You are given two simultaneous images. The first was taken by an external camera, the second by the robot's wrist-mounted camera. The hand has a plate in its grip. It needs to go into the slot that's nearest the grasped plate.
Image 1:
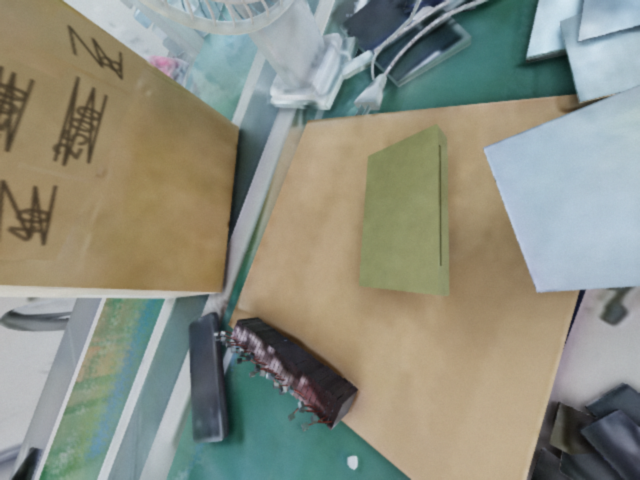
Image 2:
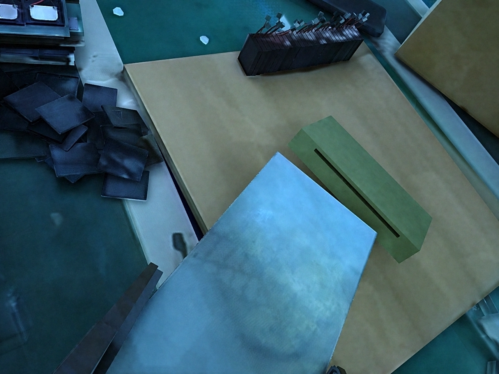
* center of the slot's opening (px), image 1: (440, 202)
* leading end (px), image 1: (506, 211)
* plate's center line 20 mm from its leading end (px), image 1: (565, 197)
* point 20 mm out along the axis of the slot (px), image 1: (479, 194)
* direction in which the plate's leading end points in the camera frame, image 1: [-0.78, 0.24, 0.58]
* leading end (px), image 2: (326, 192)
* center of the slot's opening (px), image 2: (355, 192)
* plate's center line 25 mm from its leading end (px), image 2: (312, 217)
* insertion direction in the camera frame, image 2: [0.53, -0.31, 0.79]
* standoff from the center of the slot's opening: 31 mm
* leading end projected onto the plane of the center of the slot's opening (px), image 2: (343, 178)
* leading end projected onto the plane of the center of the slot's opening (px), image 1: (440, 220)
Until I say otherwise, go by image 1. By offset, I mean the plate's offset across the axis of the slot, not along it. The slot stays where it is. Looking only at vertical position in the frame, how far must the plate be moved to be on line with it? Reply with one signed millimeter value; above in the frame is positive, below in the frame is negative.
+11 mm
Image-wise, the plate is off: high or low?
Low
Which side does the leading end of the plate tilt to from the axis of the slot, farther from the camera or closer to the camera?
closer
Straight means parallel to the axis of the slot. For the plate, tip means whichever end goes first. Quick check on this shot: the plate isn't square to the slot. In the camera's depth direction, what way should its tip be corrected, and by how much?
Away from the camera, 14°
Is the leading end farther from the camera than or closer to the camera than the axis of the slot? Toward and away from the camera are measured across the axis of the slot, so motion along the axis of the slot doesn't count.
closer
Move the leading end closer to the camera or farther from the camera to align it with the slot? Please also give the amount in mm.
5 mm farther
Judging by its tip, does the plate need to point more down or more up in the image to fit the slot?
up
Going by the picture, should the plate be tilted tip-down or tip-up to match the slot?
tip-up
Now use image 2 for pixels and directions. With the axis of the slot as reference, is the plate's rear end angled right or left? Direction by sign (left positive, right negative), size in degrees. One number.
-3
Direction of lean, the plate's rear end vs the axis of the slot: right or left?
right
